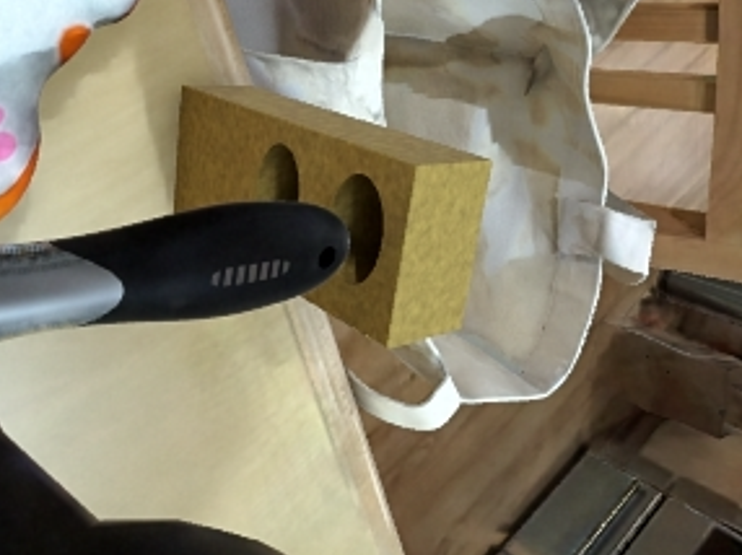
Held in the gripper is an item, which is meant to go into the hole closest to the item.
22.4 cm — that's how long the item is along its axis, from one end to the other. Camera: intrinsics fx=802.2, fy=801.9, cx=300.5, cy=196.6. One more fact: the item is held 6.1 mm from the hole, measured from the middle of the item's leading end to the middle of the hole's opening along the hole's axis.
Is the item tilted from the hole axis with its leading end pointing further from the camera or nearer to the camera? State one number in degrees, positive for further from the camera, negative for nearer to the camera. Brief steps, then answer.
If it were straight, the item would be seen about 48° from end-on
It's seen about 46° from end-on
Its back end leans 48 - 46 = 2° nearer to the camera, so its leading end points further from the camera
=> 2
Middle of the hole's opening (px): [354, 229]
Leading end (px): [346, 242]
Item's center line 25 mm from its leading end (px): [279, 253]
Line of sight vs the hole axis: 47°
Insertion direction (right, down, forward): [0.77, -0.08, 0.63]
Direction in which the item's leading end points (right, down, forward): [0.75, -0.08, 0.65]
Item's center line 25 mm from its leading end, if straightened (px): [277, 253]
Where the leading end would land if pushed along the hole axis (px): [361, 240]
